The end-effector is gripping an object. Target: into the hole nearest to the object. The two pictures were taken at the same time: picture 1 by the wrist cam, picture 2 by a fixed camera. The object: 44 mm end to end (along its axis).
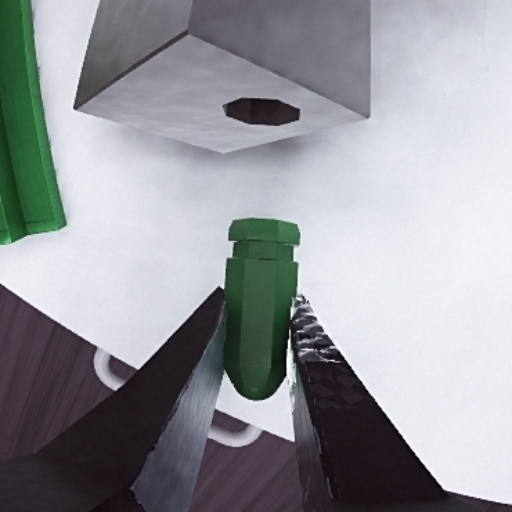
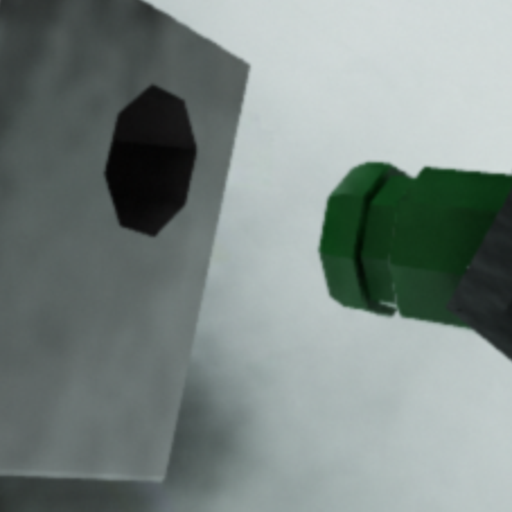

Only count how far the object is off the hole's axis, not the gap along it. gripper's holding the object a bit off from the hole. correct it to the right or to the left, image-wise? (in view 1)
to the left

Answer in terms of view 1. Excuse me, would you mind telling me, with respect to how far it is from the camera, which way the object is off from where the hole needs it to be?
Too far from the camera
